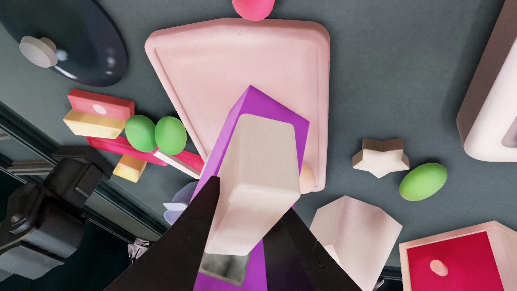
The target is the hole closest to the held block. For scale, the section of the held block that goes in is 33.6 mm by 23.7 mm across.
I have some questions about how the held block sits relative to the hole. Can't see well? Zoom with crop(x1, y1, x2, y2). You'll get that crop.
crop(90, 11, 370, 291)
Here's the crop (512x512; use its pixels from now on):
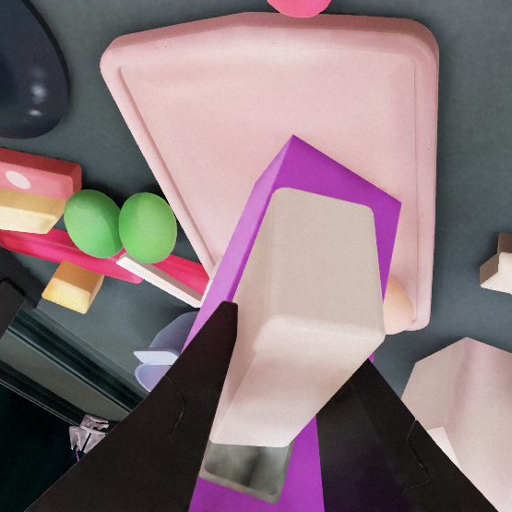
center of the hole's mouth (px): (256, 428)
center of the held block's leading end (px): (251, 390)
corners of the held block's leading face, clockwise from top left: (220, 335), (288, 345), (286, 451), (208, 444)
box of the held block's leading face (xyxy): [208, 335, 288, 451]
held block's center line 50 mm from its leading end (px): (300, 309)
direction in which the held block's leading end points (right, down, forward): [-0.31, 0.58, 0.75]
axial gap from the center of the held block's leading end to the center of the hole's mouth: 19.0 mm
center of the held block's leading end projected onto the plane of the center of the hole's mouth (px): (228, 403)
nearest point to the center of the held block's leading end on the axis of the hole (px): (282, 418)
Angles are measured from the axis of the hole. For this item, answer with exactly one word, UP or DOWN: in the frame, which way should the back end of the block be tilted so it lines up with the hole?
DOWN
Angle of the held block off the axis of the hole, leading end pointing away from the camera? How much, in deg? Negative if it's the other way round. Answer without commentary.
6
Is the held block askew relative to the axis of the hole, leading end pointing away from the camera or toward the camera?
away
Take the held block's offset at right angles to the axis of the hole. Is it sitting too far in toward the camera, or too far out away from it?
Too far in toward the camera
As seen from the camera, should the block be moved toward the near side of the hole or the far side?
far
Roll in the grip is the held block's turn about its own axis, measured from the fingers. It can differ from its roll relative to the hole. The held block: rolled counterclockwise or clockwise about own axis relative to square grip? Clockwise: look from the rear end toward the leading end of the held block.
counterclockwise
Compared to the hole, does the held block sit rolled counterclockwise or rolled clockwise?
counterclockwise
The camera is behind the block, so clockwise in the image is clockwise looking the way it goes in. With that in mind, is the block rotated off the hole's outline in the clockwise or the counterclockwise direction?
It's rotated off in the counterclockwise direction.
